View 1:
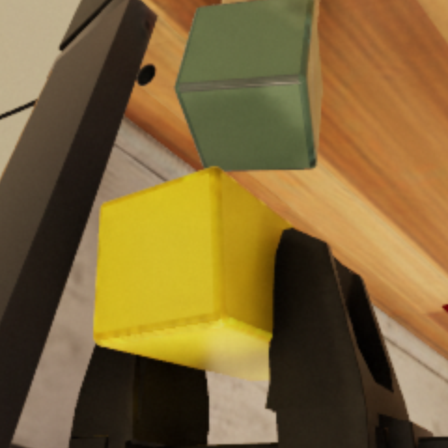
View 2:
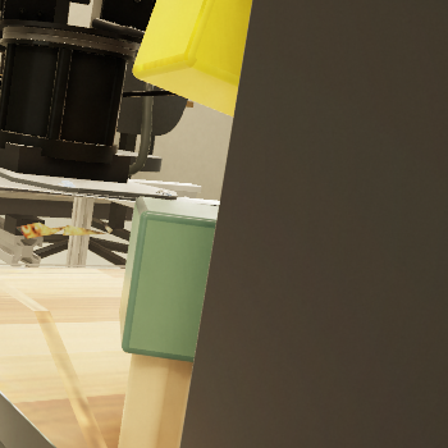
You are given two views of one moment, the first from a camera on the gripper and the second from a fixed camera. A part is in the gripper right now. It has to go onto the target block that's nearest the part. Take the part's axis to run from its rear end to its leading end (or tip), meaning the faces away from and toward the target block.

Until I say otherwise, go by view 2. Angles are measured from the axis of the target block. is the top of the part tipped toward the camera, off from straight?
no
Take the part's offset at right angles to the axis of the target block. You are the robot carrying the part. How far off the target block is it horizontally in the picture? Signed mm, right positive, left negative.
+12.3 mm
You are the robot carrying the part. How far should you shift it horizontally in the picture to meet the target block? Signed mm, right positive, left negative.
-12.3 mm
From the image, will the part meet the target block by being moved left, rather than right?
Yes
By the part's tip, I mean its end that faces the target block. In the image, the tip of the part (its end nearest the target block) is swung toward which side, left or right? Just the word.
left
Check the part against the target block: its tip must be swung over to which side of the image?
Right
